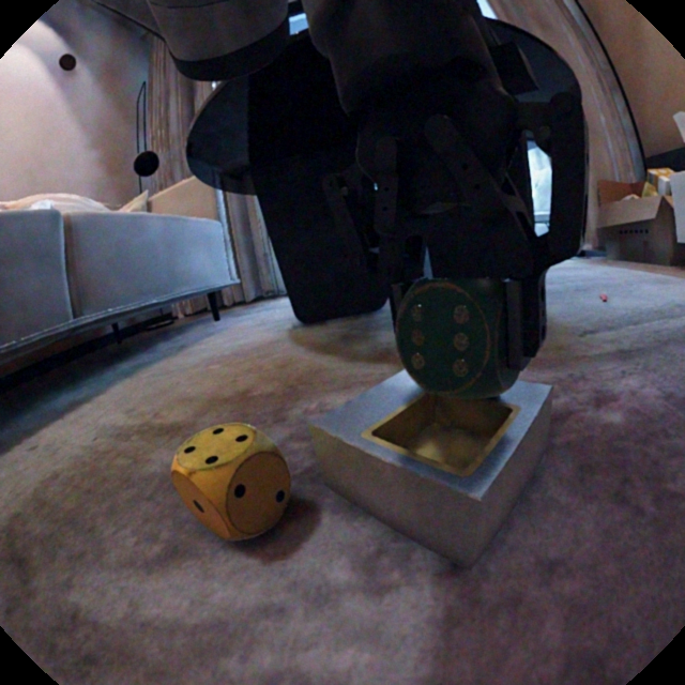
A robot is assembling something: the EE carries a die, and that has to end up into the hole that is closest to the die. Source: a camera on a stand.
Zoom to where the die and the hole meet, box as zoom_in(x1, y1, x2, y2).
zoom_in(330, 220, 630, 520)
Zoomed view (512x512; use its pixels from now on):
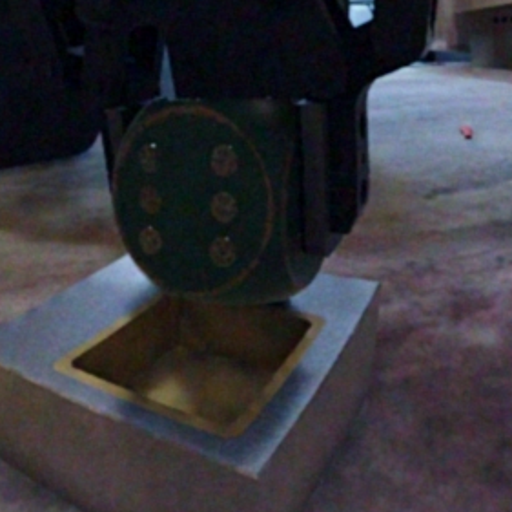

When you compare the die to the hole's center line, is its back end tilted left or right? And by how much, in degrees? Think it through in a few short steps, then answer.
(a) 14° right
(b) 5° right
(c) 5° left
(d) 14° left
Bottom at (228, 279)
30 mm back along its center line: (231, 173)
If it were straight, that would be at (221, 176)
The difference has a component of 10.2 px right
At about 3.6 px/mm, that's 10.2 / 3.6 = 2.8 mm
Its back end leans asin(2.8 / 30) = 5° that way, so its bottom points left
Final answer: b

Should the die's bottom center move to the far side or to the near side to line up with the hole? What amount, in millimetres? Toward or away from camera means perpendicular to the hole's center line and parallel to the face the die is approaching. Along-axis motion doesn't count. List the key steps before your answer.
Bottom at (228, 279), hole at (195, 345)
Gap along the axis ≈ 12.9 mm
Pushed straight in, it lands at (229, 318)
Its miss has a component of 24.5 px to the far side
Scale that way ≈ 1.78 px/mm
Offset = 24.5 / 1.78 = 13.8 mm
Final answer: 13.8 mm to the near side

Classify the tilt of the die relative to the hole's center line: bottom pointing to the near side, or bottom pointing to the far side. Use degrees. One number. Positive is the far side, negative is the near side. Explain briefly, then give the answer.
If it were straight, the die would be seen about 65° from end-on
It's seen about 73° from end-on
Its back end leans 73 - 65 = 8° to the far side, so its bottom points to the near side
Final answer: -8

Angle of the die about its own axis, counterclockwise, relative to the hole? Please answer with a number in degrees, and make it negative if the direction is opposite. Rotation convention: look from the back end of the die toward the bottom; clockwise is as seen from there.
1

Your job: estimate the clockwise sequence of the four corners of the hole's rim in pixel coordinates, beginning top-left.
(65, 364), (172, 290), (315, 320), (229, 428)

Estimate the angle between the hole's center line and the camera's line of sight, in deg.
58

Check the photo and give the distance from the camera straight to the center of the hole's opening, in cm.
14.7 cm

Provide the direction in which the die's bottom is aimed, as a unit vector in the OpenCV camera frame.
[0.04, 0.99, 0.15]
